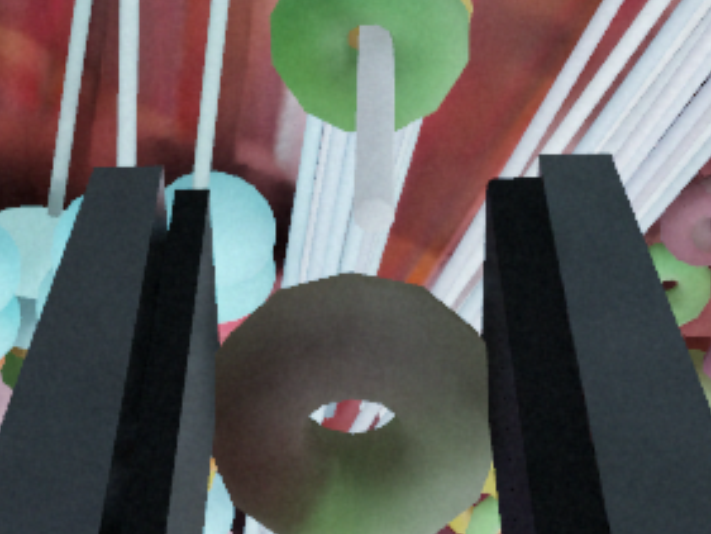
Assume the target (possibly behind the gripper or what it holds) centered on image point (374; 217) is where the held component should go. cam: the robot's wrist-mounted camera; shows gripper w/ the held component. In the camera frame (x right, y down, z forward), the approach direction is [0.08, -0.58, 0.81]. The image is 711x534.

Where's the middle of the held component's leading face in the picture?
[352, 379]
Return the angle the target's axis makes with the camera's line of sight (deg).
30°
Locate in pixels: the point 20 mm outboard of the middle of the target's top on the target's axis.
[377, 364]
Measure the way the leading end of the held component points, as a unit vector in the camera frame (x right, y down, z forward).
[0.07, -0.58, 0.81]
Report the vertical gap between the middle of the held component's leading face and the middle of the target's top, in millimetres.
29.1 mm
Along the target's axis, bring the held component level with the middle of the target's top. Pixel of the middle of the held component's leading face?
[353, 158]
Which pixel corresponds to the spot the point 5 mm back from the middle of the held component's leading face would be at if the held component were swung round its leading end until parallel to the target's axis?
[352, 427]
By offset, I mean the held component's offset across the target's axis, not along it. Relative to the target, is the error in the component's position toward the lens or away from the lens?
Toward the lens
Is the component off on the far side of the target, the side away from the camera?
No
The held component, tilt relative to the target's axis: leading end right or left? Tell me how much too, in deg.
Left, 1°
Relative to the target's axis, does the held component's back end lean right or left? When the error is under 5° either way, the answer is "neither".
neither
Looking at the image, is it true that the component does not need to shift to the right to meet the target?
No
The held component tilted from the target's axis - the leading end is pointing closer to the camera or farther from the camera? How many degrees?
0°
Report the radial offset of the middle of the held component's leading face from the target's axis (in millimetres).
5.3 mm
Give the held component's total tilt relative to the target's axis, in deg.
1°
